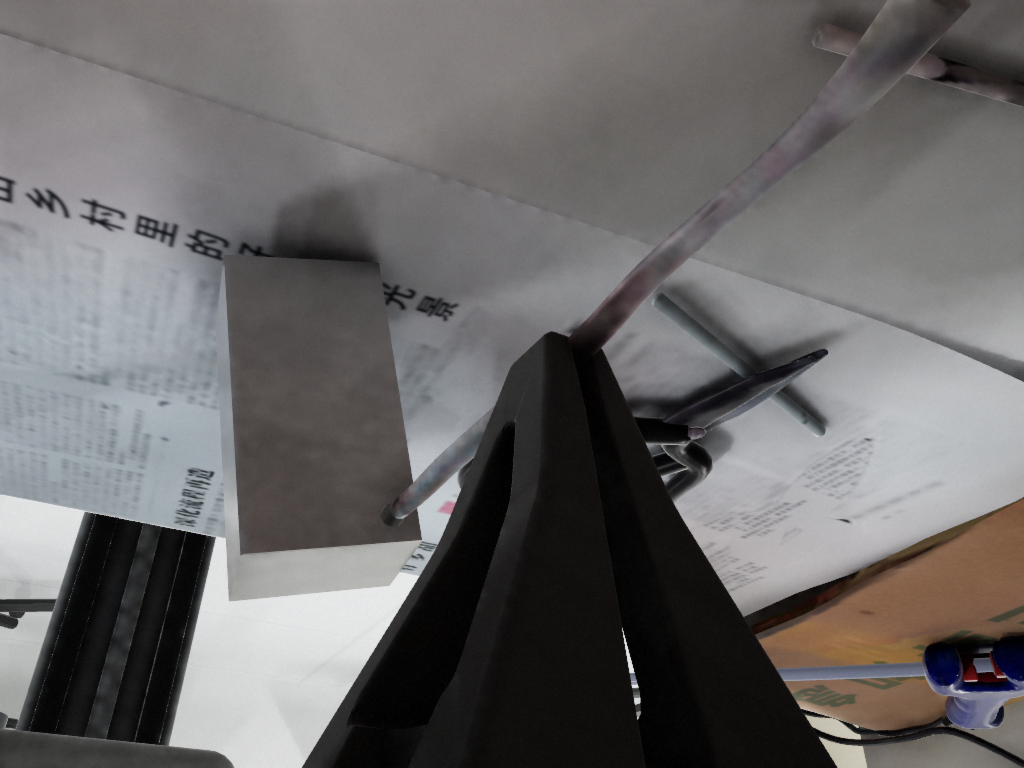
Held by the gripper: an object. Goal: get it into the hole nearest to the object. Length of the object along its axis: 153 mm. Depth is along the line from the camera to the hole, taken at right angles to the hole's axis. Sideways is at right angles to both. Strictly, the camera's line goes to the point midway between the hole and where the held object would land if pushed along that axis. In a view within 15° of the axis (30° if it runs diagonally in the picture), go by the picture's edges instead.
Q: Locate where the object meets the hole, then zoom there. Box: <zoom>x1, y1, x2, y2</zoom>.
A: <zoom>340, 460, 440, 560</zoom>
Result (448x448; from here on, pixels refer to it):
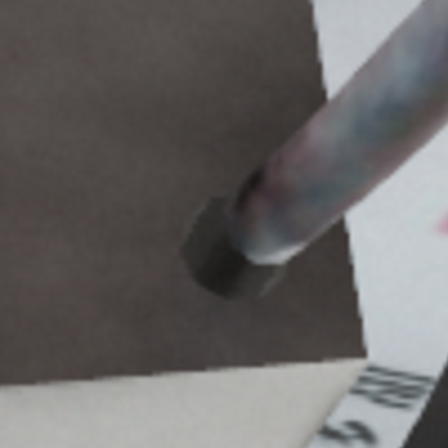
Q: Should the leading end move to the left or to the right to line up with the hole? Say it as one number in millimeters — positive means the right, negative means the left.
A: -0.6
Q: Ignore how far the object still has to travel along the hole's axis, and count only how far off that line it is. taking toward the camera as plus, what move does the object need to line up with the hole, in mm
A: -0.8 mm
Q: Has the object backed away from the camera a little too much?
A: No
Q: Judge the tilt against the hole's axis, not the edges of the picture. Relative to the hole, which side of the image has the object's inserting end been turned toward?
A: Left
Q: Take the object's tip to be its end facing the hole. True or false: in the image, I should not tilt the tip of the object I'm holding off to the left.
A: True
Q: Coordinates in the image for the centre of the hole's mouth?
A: (235, 247)
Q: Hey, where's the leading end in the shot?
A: (264, 221)
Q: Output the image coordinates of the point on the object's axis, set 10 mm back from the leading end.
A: (332, 157)
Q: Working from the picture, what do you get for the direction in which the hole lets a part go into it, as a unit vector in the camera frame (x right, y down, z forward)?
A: [-0.34, 0.49, 0.80]
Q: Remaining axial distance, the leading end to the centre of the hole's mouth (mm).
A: 6.0 mm
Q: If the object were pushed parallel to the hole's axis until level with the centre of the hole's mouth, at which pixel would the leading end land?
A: (238, 264)
